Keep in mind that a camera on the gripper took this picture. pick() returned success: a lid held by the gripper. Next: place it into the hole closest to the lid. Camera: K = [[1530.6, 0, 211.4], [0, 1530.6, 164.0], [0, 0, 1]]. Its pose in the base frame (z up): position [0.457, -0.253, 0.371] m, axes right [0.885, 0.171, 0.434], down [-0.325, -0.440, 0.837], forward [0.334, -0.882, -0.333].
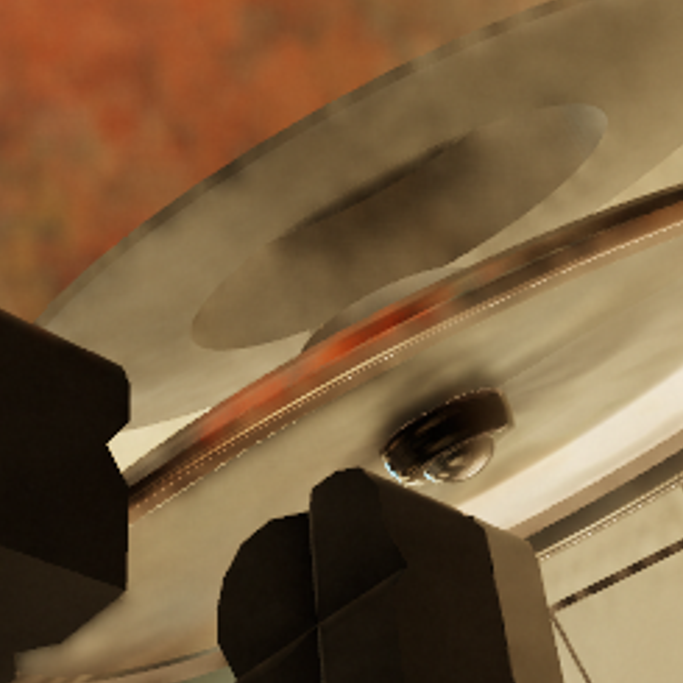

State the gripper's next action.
Swing the lid's back end 7° away from the camera, pivoting on its leading end. Move the lid 5 mm right and 2 mm away from the camera. Then push it straight in.
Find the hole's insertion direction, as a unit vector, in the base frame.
[0.00, 0.00, -1.00]
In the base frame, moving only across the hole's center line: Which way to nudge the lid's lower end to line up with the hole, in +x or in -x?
+x
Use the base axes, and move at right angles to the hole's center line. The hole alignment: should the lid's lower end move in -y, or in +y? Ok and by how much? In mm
0 mm
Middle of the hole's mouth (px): (399, 235)
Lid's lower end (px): (387, 321)
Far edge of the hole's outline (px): (420, 280)
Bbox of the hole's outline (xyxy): [190, 104, 606, 350]
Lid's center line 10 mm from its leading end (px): (441, 423)
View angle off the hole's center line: 76°
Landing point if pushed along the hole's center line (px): (351, 254)
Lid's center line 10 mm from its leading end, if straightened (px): (443, 425)
